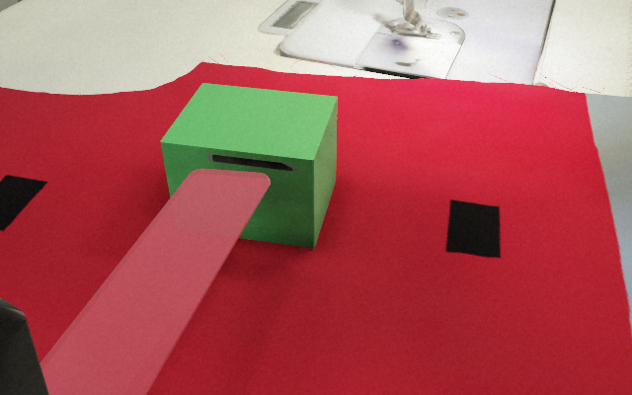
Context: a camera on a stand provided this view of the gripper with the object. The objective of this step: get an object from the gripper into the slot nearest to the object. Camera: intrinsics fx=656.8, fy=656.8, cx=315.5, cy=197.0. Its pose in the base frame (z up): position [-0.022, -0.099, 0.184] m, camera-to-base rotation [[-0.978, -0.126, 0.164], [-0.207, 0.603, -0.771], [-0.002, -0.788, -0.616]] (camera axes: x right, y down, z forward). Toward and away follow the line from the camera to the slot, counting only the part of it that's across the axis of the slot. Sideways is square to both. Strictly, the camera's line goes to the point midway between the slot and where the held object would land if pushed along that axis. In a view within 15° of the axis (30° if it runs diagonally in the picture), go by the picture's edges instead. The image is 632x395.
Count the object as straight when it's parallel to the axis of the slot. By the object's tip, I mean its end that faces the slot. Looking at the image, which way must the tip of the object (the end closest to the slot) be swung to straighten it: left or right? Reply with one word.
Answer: left
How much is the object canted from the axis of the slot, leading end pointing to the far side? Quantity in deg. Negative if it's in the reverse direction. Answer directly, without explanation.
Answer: 1
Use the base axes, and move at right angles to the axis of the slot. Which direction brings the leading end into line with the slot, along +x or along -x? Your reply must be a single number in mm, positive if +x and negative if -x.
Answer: -3.8
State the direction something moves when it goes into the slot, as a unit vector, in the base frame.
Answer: [0.00, -1.00, 0.00]
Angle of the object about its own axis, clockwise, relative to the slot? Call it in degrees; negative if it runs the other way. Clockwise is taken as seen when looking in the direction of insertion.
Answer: -6
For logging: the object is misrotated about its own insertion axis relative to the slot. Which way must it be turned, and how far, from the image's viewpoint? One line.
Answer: clockwise 6 degrees
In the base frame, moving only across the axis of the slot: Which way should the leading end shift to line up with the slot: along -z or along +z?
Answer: -z
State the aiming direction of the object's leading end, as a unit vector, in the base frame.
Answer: [-0.06, -1.00, -0.05]
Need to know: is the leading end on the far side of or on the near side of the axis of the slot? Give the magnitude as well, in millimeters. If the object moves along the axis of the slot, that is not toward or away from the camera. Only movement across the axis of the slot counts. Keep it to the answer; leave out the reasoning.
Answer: 1.7 mm to the near side
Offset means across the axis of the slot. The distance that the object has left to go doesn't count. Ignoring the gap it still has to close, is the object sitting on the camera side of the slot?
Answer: Yes
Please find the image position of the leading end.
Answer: [233, 173]
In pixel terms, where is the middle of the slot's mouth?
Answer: [252, 162]
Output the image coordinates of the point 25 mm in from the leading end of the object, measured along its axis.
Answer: [209, 207]
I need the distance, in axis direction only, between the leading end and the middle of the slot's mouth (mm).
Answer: 13.9
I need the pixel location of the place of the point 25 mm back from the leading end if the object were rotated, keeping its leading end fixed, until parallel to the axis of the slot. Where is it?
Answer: [213, 210]
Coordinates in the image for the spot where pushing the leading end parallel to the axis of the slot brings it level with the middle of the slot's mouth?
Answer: [243, 154]
